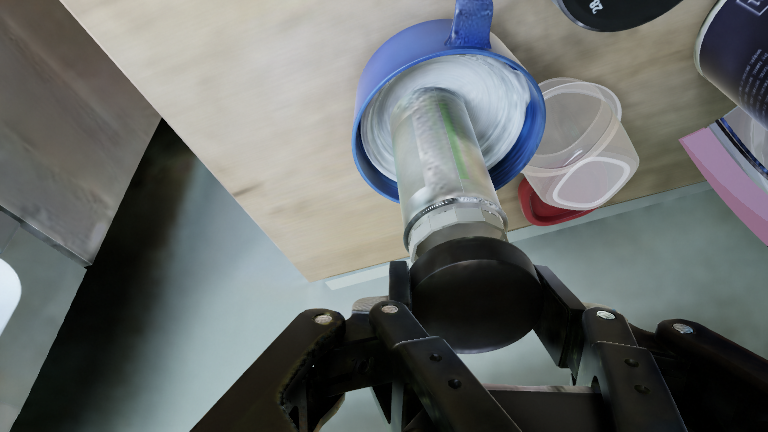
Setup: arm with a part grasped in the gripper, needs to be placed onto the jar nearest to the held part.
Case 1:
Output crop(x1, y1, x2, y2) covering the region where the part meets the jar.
crop(290, 120, 540, 370)
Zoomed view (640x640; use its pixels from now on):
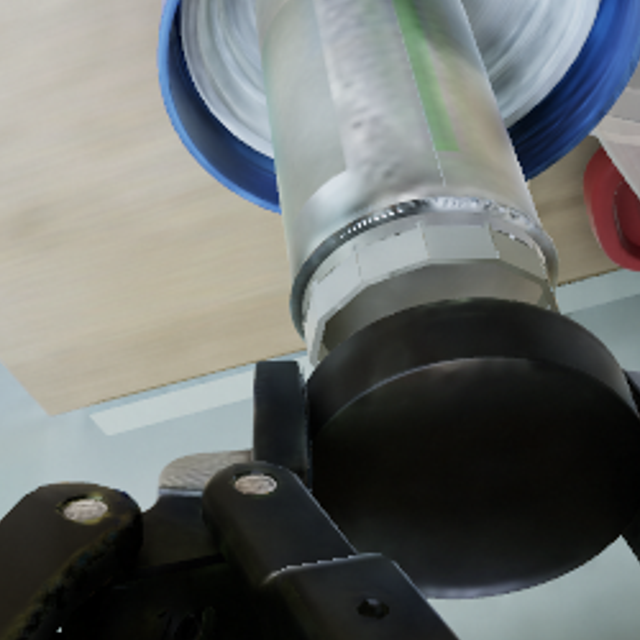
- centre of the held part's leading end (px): (458, 428)
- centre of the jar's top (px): (433, 339)
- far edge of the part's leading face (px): (484, 535)
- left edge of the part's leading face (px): (296, 461)
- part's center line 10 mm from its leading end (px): (469, 479)
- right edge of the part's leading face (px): (630, 394)
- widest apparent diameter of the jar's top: 255 px
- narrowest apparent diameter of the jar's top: 146 px
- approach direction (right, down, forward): [-0.08, -0.74, 0.67]
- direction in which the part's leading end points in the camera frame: [0.01, -0.58, 0.82]
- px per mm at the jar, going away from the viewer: 3.3
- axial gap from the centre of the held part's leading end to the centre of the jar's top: 25.4 mm
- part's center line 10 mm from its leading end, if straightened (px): (473, 488)
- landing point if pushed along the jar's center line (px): (425, 297)
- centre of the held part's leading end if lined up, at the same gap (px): (466, 468)
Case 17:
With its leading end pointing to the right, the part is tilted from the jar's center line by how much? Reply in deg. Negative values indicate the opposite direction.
1
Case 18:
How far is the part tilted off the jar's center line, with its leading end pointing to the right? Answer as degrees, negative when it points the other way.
1
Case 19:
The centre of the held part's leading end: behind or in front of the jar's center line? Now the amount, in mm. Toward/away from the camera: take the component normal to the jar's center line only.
12.3 mm in front
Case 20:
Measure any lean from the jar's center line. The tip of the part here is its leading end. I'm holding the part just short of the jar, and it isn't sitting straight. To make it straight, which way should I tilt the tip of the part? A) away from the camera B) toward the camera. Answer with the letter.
B
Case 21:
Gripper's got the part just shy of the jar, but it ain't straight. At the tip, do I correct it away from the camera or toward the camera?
Toward
